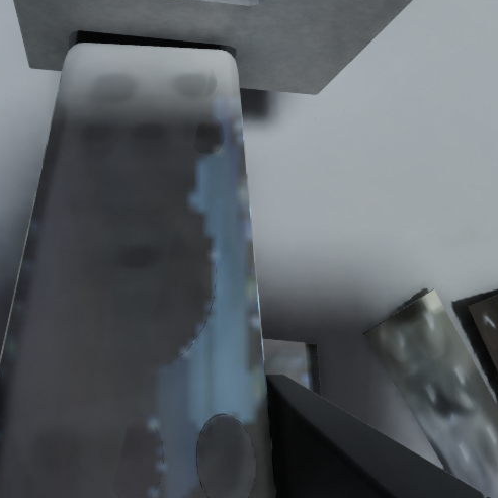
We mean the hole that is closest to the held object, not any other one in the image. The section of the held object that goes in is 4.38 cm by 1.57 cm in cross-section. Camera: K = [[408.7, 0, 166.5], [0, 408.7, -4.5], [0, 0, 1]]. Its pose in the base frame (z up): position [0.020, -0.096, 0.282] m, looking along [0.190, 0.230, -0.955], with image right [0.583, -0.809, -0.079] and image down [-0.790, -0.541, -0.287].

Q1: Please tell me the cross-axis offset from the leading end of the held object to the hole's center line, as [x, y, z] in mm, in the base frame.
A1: [-0.9, -0.2, -2.1]
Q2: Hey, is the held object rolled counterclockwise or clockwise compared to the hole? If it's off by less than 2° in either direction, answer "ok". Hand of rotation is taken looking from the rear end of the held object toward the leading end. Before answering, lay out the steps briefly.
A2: Across its leading end, its midline runs from (75,52) to (227,60)
Matched to the hole, that would run from (74,48) to (226,64)
So it's rolled about 6° counterclockwise
=> counterclockwise
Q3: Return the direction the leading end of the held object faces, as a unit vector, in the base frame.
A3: [0.75, 0.54, -0.39]
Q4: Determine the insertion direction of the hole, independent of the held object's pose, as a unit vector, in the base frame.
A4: [0.75, 0.54, -0.37]
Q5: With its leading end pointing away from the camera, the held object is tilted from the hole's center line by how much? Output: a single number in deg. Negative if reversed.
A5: 1
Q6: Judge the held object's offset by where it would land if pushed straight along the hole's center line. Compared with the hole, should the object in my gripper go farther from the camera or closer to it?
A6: It should go farther from the camera.
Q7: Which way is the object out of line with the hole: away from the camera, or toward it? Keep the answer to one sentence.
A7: It is out of line toward the camera.
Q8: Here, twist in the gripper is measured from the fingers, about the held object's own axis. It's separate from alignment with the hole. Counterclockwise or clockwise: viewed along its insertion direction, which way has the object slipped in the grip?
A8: It has slipped counterclockwise in the grip.
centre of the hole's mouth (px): (151,54)
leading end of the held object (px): (151,56)
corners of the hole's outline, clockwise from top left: (67,28), (240,46), (224,76), (69,61)
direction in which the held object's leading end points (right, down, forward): [0.03, -0.77, 0.64]
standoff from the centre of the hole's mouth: 2.0 mm
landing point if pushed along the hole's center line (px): (152,49)
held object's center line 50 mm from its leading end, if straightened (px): (137,288)
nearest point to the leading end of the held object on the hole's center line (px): (151,60)
